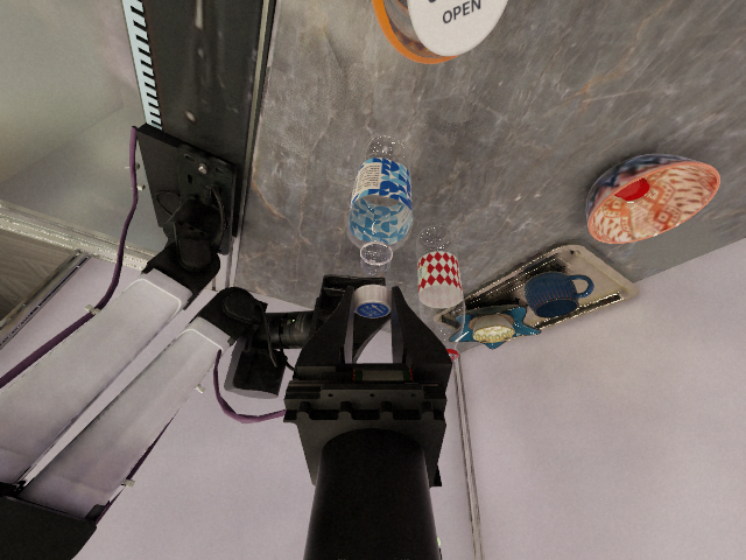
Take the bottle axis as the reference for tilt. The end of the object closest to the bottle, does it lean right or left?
It leans left.
